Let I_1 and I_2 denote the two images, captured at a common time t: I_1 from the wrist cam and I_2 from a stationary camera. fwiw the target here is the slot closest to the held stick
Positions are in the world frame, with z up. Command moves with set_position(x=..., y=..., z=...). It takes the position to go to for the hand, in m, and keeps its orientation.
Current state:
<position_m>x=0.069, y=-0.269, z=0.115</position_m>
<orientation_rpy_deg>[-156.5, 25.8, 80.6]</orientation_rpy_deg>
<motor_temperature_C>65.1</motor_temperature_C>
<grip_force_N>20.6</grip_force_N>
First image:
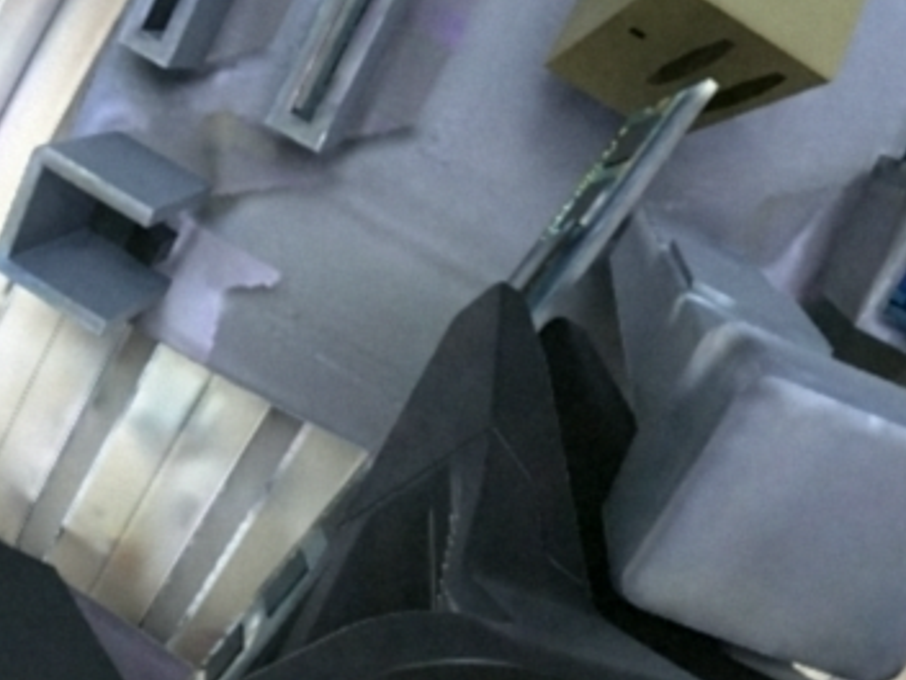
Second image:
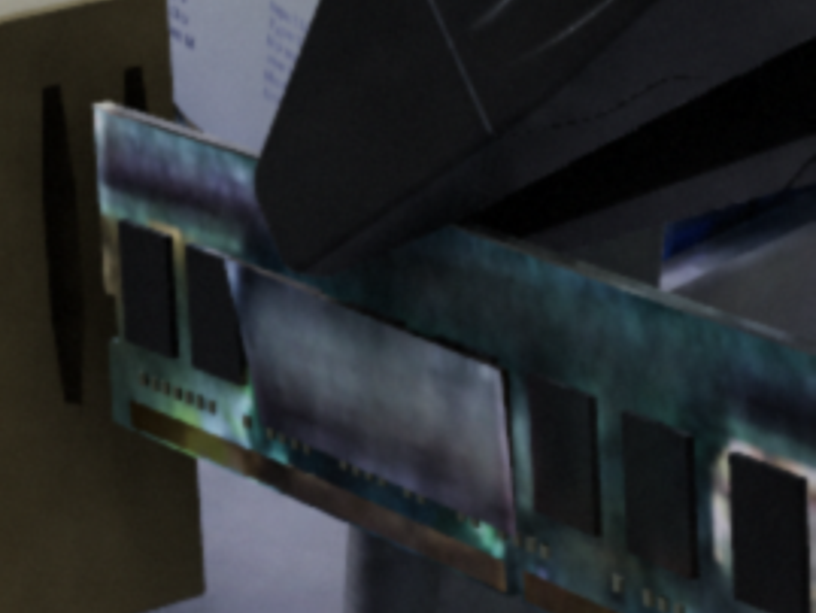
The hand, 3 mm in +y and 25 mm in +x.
set_position(x=0.094, y=-0.266, z=0.115)

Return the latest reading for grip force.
20.6 N
